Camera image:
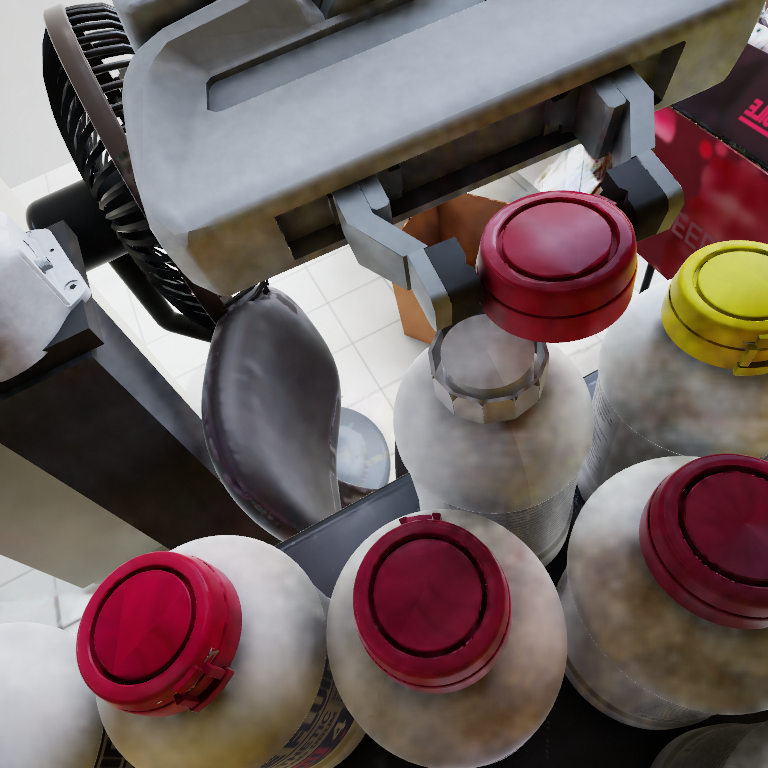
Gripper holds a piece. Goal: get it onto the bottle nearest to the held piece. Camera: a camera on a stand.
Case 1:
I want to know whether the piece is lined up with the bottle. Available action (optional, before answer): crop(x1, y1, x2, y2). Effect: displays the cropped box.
crop(320, 100, 720, 500)
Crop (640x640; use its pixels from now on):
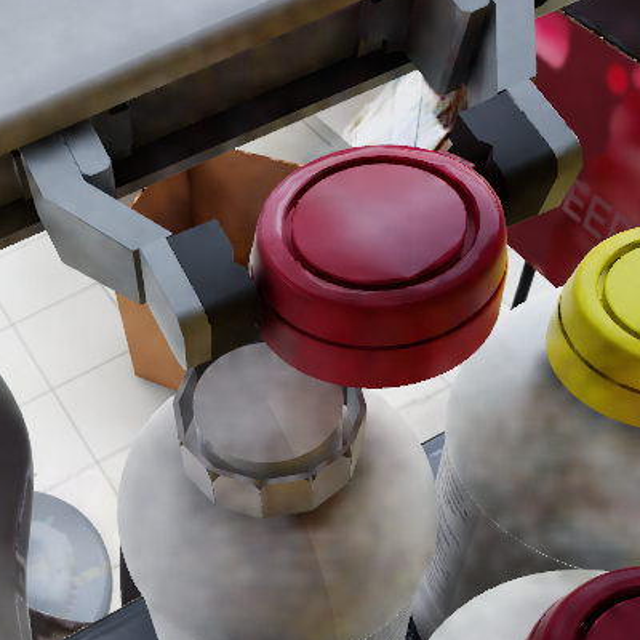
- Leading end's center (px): [375, 291]
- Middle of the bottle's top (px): [266, 399]
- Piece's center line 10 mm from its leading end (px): [379, 251]
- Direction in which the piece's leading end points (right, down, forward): [0.19, 0.54, 0.82]
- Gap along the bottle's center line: 26.4 mm
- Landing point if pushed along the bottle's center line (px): [367, 378]
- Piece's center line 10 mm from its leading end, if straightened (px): [379, 251]

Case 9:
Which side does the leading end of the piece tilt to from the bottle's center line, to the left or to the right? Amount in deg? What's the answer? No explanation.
0.7° right

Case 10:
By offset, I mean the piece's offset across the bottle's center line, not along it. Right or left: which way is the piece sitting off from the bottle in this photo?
right

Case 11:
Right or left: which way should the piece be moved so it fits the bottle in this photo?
left

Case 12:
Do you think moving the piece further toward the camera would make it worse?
No

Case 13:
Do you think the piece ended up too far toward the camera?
No
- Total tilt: 0.7°
